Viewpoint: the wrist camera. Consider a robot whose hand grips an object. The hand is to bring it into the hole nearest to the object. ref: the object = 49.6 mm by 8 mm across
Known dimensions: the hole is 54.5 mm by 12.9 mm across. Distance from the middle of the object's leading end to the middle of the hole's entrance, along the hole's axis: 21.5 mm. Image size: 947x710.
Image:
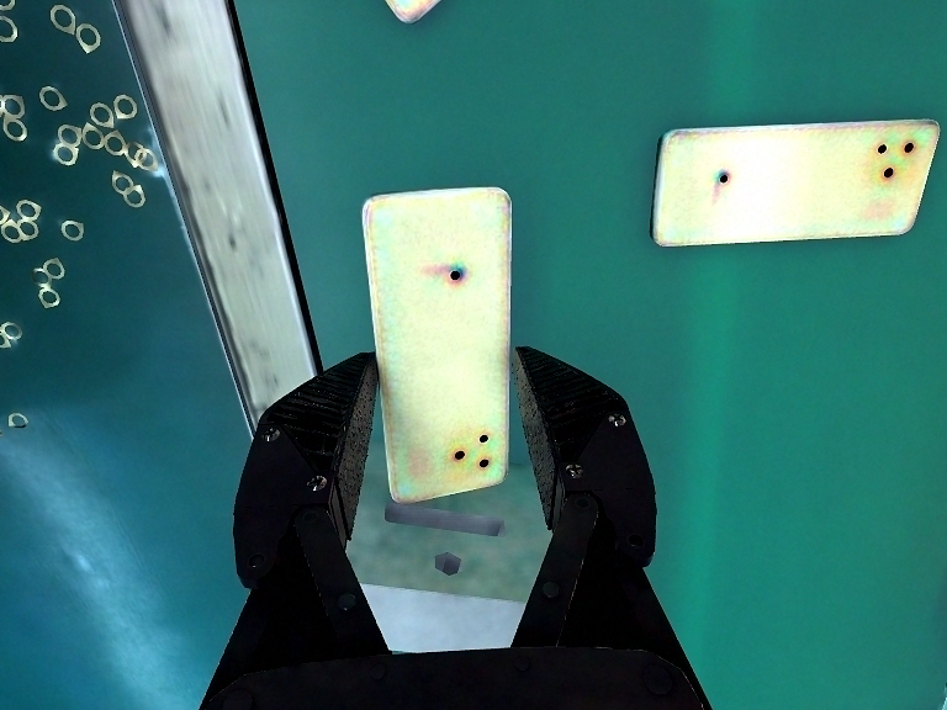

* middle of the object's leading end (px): (450, 490)
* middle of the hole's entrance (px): (446, 520)
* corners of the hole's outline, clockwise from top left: (385, 502), (503, 518), (506, 538), (384, 521)
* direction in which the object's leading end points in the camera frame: [0.02, 0.90, 0.44]
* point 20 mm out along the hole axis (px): (456, 483)
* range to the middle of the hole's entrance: 26.4 cm
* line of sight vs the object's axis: 50.7 deg
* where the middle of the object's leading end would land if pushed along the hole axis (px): (439, 529)
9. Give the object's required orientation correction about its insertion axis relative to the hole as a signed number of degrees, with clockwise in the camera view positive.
12.5°
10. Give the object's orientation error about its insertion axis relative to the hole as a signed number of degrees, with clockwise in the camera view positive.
-12.5°
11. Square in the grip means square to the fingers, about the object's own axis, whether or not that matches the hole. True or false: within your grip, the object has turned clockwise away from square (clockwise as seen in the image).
False
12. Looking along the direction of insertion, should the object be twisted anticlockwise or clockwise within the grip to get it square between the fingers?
clockwise
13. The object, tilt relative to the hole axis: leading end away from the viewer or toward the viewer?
away
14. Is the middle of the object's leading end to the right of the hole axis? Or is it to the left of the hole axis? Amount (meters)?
left, 0.002 m
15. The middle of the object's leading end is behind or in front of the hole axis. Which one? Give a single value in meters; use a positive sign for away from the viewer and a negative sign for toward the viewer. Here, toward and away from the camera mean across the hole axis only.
-0.008
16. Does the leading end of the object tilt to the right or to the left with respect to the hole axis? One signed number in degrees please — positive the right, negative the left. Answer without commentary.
+14.0
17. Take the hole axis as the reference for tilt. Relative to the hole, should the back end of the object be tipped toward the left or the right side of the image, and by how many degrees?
Toward the right side, 14.0 degrees
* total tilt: 14.8 deg
